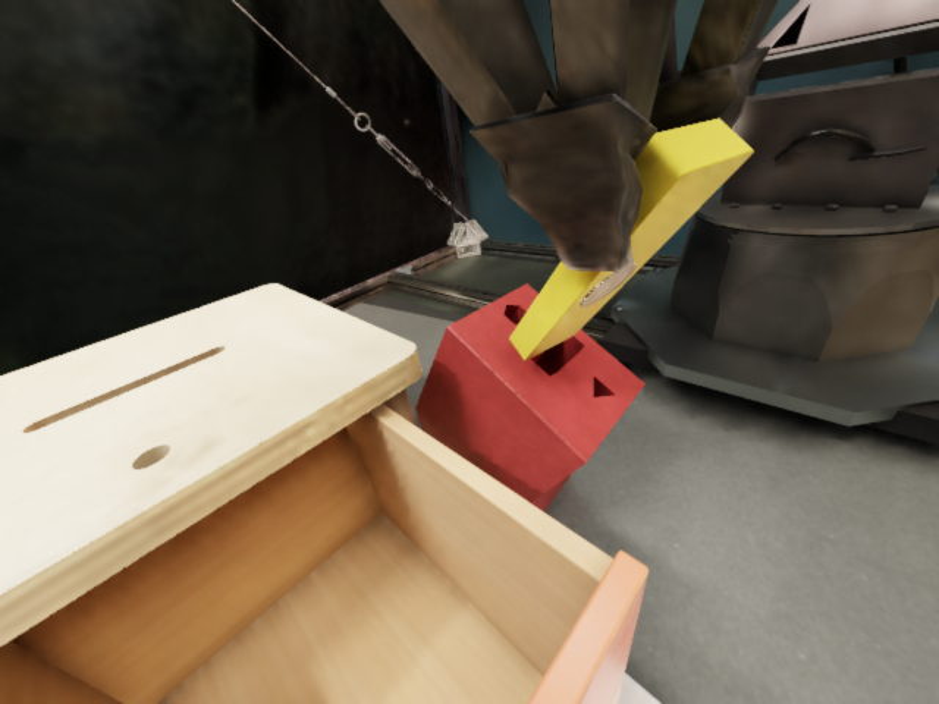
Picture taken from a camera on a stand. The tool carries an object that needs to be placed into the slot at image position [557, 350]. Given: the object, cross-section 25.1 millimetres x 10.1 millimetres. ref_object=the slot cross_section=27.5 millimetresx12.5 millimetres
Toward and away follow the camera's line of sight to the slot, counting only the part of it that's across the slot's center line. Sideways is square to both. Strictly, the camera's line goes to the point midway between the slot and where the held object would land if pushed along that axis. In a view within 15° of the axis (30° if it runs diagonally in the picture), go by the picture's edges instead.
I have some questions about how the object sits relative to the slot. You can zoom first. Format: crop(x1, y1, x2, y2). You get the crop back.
crop(370, 80, 860, 570)
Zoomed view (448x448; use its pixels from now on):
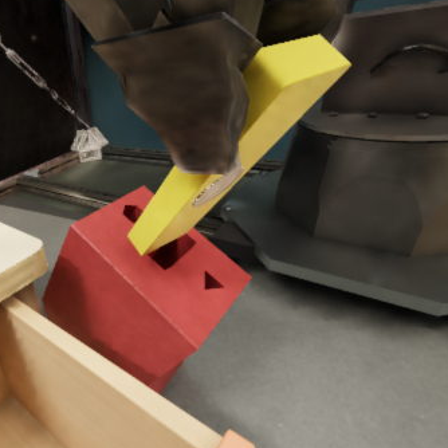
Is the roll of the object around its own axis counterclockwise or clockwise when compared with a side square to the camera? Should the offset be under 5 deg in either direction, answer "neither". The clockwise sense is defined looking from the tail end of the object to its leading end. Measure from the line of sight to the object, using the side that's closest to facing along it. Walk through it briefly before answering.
Across its leading end, its midline runs from (150, 225) to (164, 245)
Square to the camera, that would run from (147, 227) to (167, 243)
So it's rolled about 19° clockwise
Answer: Clockwise
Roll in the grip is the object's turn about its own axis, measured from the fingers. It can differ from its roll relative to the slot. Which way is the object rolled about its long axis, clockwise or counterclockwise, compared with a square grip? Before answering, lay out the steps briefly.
Across its leading end, its midline runs from (150, 225) to (164, 245)
Square in the fingers, that would run from (148, 226) to (166, 244)
So it's rolled about 11° clockwise
Answer: Clockwise
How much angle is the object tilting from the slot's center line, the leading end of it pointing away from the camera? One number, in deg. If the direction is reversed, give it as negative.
13
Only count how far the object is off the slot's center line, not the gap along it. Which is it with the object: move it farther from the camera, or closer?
Move it farther from the camera, 10.3 mm.
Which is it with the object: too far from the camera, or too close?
Too close to the camera, 10.3 mm.
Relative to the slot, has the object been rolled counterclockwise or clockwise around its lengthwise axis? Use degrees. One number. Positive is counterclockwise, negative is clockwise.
-10
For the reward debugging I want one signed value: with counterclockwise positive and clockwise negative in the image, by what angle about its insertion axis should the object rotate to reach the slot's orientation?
10°
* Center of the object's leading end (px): (157, 235)
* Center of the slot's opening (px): (171, 246)
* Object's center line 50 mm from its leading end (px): (232, 145)
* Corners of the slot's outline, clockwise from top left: (142, 250), (176, 225), (197, 243), (165, 271)
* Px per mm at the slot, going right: 2.4
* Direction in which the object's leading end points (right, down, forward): [-0.22, 0.44, 0.87]
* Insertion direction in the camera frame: [-0.30, 0.61, 0.73]
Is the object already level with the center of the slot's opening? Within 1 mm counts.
No
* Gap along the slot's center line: 9.1 mm
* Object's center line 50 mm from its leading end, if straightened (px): (236, 123)
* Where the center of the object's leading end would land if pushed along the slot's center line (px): (147, 249)
